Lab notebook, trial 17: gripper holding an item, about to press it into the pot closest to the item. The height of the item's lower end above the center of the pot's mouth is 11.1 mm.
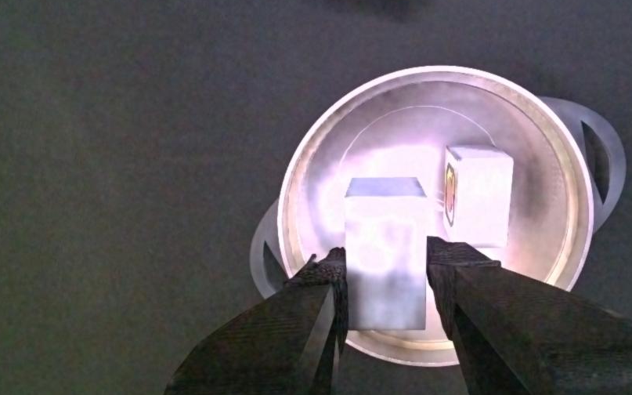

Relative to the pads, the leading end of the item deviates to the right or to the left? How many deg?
right, 3°
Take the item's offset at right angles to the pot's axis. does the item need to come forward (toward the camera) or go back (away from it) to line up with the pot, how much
back, 7 mm
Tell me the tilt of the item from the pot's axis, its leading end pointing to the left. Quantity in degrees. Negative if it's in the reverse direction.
1
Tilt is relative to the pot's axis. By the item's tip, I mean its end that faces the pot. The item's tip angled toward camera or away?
away
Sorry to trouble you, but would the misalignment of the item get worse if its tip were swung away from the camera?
Yes
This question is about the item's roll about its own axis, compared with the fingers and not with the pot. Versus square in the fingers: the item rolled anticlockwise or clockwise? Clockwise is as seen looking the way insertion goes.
clockwise
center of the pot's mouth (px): [434, 231]
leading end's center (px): [384, 231]
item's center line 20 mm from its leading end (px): [385, 248]
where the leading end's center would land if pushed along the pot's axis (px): [384, 221]
